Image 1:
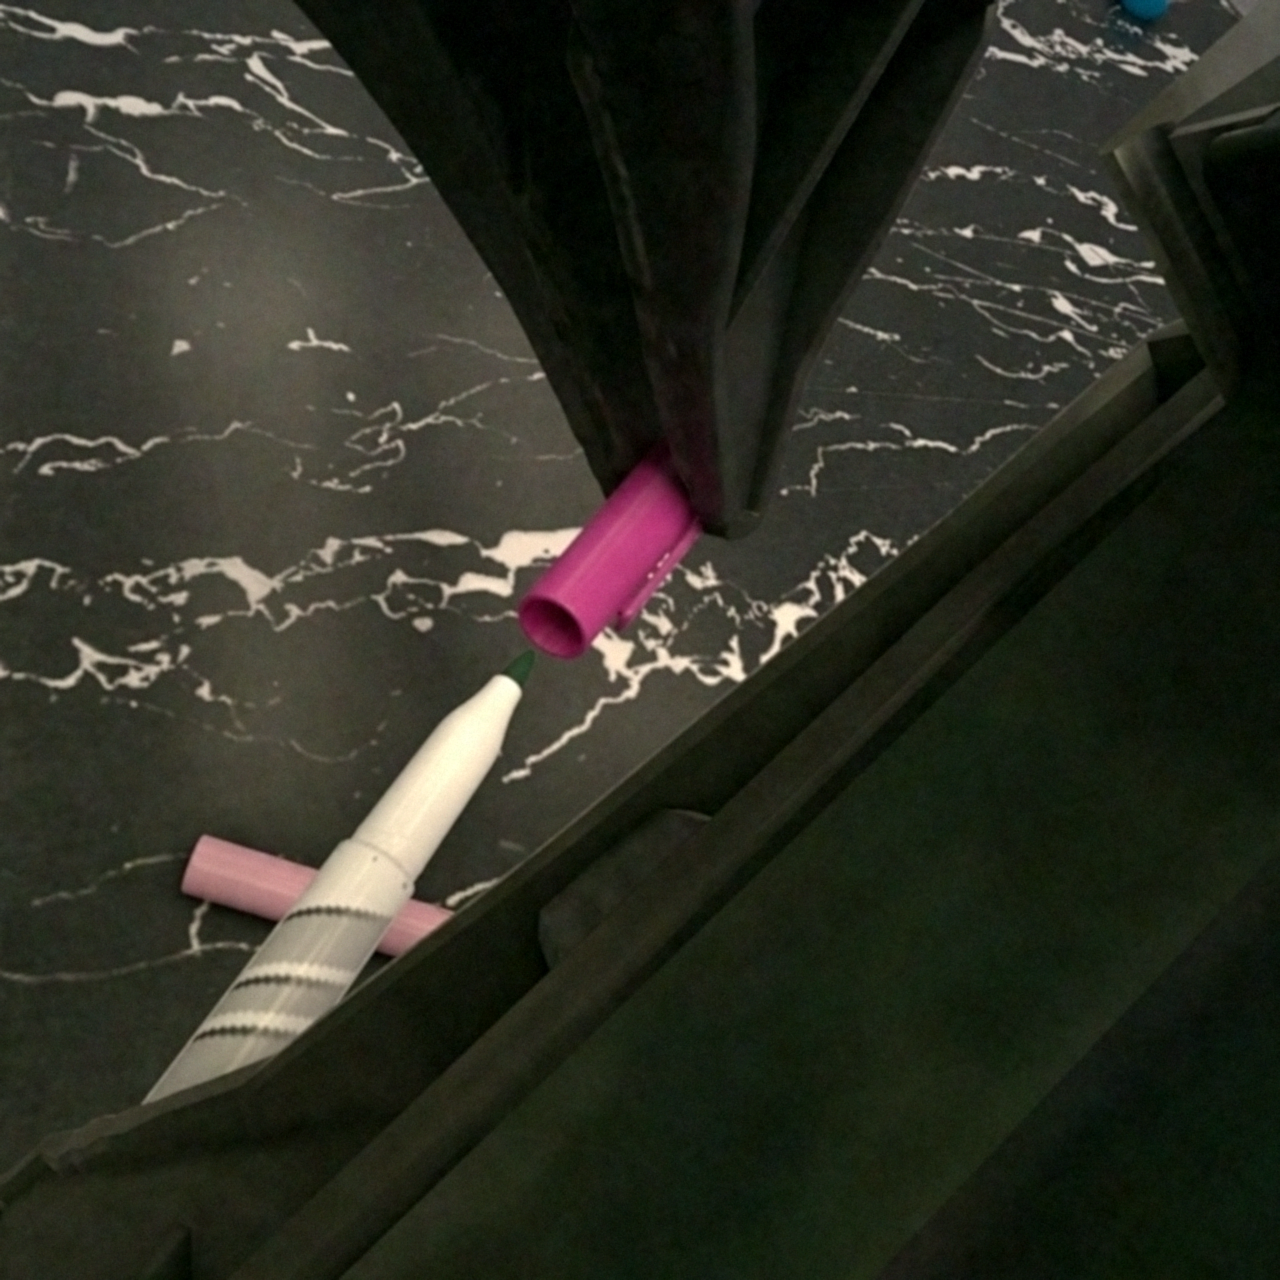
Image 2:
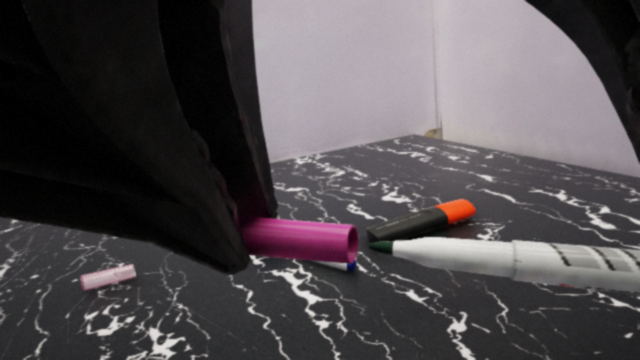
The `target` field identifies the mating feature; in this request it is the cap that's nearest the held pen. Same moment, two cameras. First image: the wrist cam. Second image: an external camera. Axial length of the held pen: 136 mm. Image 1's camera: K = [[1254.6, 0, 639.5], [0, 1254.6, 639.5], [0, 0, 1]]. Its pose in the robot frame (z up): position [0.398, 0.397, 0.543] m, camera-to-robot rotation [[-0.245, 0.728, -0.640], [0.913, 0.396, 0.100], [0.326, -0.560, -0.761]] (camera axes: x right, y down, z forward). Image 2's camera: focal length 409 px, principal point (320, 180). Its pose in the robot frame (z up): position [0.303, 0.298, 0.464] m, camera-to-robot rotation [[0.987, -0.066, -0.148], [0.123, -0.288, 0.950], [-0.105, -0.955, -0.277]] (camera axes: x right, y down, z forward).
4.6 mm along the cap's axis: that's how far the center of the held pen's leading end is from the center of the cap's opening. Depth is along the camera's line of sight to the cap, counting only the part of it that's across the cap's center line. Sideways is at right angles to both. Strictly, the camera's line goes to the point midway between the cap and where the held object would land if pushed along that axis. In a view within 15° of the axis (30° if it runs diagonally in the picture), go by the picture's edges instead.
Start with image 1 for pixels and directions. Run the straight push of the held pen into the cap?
Not yet. Tilt the held pen's rear end 4° to the left and 2° nearer to the camera, pivoting on its leading end. Then guide it straight in.
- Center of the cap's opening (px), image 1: (551, 627)
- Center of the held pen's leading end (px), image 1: (533, 650)
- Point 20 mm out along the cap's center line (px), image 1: (466, 727)
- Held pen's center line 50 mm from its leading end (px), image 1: (302, 970)
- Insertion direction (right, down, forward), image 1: [0.47, -0.61, 0.64]
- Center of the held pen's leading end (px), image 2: (368, 245)
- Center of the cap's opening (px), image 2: (352, 244)
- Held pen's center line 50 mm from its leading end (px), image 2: (575, 266)
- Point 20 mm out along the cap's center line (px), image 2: (425, 250)
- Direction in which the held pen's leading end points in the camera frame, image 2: [-0.95, -0.05, 0.31]
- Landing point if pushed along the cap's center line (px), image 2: (352, 244)
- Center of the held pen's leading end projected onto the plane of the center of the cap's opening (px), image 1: (551, 628)
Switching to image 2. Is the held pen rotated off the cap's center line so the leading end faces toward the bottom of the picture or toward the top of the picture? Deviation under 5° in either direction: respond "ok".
ok
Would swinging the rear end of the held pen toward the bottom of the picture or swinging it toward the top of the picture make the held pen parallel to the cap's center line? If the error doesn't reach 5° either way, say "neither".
neither
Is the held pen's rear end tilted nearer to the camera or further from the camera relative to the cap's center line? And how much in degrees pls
Further, 4°
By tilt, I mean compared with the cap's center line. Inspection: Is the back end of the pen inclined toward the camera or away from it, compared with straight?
The back end is inclined 4° away from the camera.
